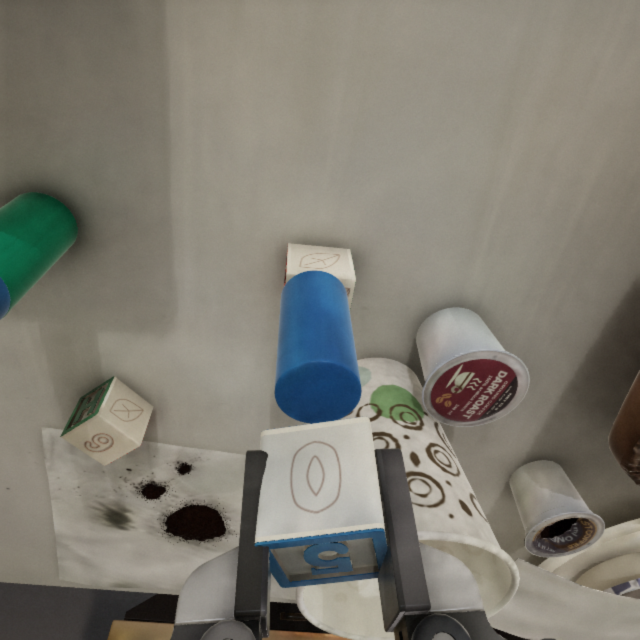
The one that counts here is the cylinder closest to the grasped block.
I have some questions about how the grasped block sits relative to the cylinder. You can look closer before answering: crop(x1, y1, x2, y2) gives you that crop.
crop(180, 280, 490, 590)
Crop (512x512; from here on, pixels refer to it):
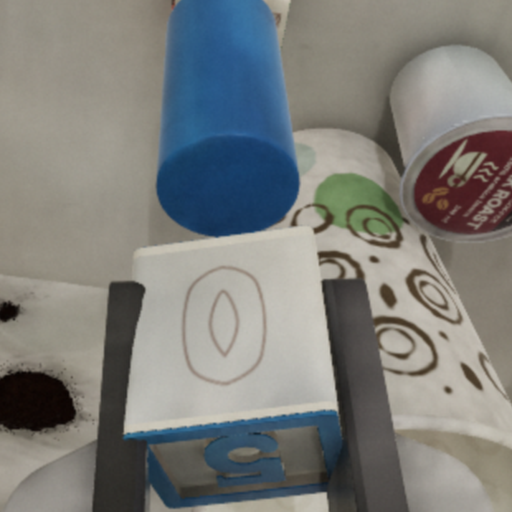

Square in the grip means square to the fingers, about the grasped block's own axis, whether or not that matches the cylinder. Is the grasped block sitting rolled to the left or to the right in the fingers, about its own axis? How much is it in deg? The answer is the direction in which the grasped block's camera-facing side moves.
12° left

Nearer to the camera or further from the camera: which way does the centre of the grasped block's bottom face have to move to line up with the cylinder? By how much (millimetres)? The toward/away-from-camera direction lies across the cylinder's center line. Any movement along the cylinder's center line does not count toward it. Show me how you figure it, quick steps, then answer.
Leading end at x=235, y=284, cylinder at x=228, y=189
Gap along the axis ≈ 26.4 mm
Pushed straight on, it lands at x=230, y=178
Its miss has a component of 10.5 px nearer to the camera
Scale that way ≈ 3.65 px/mm
Offset = 10.5 / 3.65 = 2.9 mm
So: 2.9 mm further

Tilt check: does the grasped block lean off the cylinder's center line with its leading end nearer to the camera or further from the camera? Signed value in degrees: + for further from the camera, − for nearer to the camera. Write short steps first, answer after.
If it were straight, the grasped block would be seen about 51° from end-on
It's seen about 59° from end-on
Its back end leans 59 - 51 = 8° further from the camera, so its leading end points nearer to the camera
So: -8

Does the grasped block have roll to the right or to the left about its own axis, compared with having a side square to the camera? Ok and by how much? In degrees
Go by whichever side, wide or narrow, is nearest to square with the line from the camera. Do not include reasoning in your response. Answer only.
8° left

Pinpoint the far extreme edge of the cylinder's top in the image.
x=230, y=239

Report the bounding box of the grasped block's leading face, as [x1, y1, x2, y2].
[130, 224, 327, 335]

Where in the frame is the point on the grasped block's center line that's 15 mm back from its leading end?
x=240, y=369

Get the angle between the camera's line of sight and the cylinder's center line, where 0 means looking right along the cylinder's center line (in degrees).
44

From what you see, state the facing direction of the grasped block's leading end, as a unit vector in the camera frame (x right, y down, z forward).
[-0.04, -0.69, 0.72]

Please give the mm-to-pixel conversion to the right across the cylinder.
5.0

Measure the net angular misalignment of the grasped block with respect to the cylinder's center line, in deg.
9
